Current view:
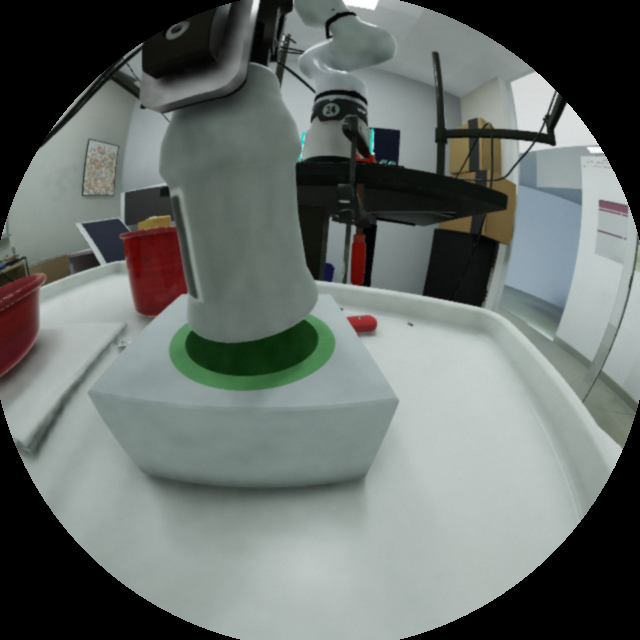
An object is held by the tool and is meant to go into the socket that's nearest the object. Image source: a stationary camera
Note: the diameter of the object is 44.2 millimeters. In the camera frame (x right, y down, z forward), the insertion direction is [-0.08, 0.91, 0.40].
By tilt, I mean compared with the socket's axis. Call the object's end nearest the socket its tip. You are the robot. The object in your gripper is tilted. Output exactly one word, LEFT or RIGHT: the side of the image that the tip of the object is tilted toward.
RIGHT

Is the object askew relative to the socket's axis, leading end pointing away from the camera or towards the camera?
away

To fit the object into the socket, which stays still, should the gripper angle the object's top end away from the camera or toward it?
Angle the top end 8.4 degrees away from the camera.
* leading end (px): [251, 300]
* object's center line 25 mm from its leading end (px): [238, 226]
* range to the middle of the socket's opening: 8.1 cm
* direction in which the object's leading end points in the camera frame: [0.03, 0.82, 0.57]

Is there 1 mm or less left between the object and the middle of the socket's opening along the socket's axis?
no
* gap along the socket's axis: 12 mm
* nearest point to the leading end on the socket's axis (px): [249, 301]
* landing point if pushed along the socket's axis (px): [253, 333]
